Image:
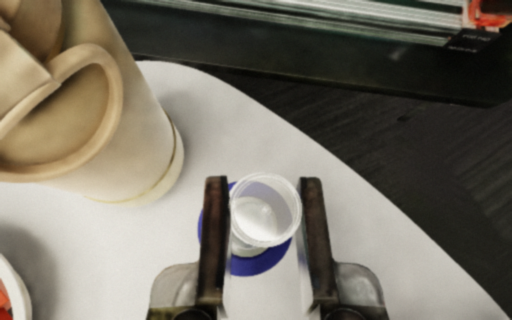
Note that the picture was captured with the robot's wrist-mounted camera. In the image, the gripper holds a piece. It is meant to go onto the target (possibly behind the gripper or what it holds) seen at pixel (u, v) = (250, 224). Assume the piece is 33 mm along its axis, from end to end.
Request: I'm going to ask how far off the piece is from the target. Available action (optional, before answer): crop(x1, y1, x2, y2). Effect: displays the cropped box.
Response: crop(200, 130, 340, 270)
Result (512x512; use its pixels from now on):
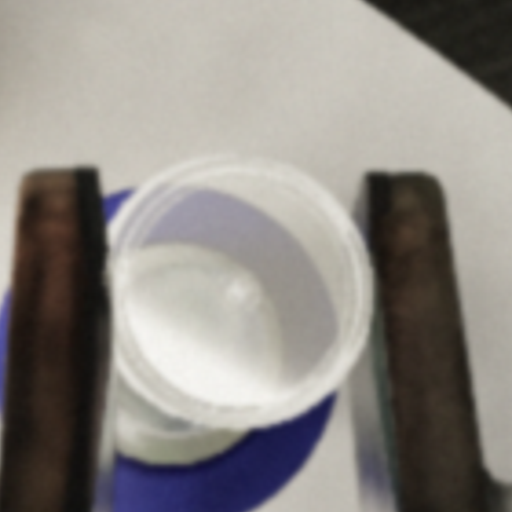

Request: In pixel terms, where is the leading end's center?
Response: (226, 288)

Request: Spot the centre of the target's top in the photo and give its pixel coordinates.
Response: (183, 347)

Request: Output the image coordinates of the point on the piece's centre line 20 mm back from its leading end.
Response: (233, 289)

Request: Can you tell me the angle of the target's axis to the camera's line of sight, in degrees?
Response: 3

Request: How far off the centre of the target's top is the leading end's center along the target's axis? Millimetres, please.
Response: Can't tell exactly from nearly end-on: about 0 to 13 mm. A side view would help.

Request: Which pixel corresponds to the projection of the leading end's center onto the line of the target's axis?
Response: (184, 346)

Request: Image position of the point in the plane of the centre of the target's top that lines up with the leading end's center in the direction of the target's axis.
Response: (224, 290)

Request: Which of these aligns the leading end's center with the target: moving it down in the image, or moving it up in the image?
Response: Down

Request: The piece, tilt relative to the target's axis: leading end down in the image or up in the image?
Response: Up

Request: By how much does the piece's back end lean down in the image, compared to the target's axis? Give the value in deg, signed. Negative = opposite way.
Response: 4
